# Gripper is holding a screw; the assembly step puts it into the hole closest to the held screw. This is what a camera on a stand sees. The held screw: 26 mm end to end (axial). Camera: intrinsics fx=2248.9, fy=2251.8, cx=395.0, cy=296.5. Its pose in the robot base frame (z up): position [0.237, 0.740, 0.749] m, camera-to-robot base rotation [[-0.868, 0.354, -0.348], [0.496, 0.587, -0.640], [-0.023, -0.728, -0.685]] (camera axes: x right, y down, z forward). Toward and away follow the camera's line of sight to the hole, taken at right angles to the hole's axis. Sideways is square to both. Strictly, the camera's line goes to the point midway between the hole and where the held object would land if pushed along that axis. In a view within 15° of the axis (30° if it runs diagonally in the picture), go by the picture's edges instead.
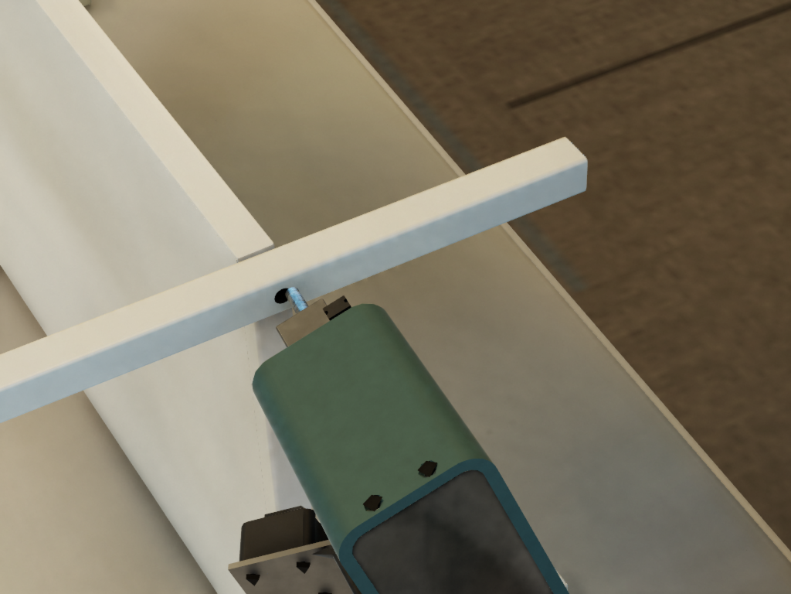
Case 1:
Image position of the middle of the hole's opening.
x=283, y=295

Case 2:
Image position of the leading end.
x=291, y=291

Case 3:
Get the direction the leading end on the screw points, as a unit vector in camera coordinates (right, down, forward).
[-0.38, -0.56, 0.74]

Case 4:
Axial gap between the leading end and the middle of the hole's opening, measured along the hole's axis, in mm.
0.6 mm

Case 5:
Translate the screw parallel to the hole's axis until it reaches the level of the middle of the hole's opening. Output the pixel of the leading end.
x=290, y=290

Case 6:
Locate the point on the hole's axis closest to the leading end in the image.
x=283, y=296

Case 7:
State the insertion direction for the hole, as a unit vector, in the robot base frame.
[0.00, -1.00, 0.00]

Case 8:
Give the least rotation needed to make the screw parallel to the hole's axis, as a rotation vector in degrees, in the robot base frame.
[-5, 0, 7]

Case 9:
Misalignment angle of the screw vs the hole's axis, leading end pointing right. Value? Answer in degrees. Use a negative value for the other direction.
5

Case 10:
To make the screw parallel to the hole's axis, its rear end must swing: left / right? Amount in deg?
right, 5 deg

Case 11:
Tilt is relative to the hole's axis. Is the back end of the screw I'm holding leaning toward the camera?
Yes.

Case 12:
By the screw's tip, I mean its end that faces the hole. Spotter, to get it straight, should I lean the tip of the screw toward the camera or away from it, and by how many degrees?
Toward the camera, 8°
